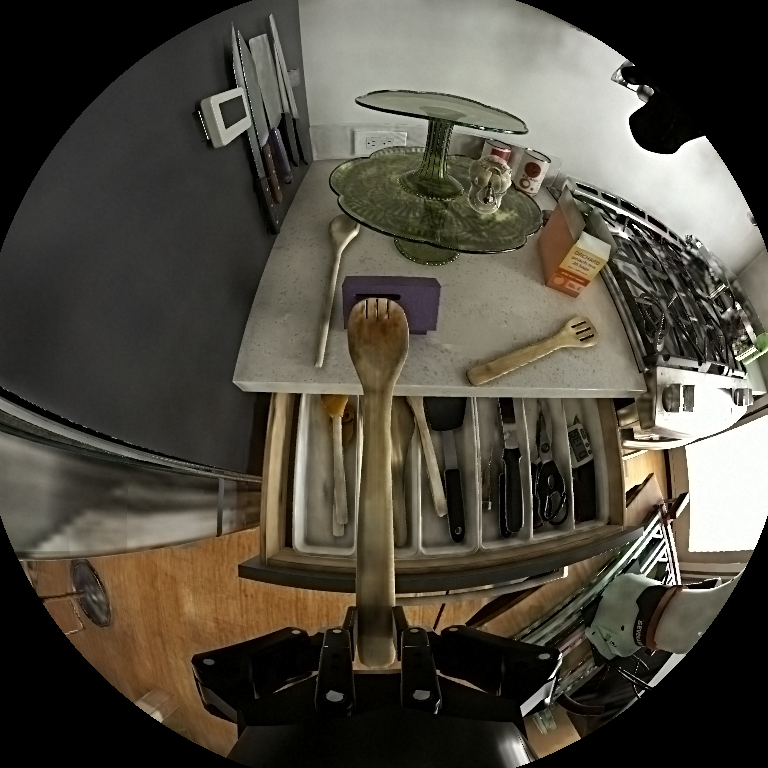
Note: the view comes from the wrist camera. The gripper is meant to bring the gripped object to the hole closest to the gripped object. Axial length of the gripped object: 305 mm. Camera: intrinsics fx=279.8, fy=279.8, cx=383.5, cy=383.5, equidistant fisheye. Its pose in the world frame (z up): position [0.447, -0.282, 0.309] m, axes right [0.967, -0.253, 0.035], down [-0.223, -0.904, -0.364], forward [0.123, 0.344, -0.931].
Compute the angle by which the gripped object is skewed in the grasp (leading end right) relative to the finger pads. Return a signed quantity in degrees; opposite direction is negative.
1

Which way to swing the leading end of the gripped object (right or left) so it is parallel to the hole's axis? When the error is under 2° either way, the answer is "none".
none

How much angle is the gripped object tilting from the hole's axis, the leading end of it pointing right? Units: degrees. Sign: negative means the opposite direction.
-1

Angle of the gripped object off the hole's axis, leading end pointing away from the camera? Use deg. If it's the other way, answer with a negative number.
-22

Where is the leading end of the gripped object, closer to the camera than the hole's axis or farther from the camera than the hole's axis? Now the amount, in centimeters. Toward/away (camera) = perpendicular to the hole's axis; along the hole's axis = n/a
0.0 cm

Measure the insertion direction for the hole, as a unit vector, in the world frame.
[0.22, 0.82, -0.53]

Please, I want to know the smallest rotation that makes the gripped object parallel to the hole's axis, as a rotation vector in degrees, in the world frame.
[-21, 5, 0]

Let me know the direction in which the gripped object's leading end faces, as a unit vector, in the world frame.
[0.25, 0.95, -0.18]

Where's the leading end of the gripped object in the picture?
[377, 298]

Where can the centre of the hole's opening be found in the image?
[377, 297]

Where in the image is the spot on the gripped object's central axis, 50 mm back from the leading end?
[376, 336]

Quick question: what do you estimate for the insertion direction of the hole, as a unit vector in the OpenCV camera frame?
[-0.01, -0.60, 0.80]

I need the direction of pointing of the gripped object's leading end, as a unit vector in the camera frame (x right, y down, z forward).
[-0.01, -0.85, 0.52]

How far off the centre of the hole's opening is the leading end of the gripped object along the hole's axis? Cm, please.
Can't tell exactly at this size: probably 0 to 1.1 cm. A closer look would settle it.

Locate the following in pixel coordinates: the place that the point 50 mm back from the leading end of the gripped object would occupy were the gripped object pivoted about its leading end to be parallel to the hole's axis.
[376, 318]
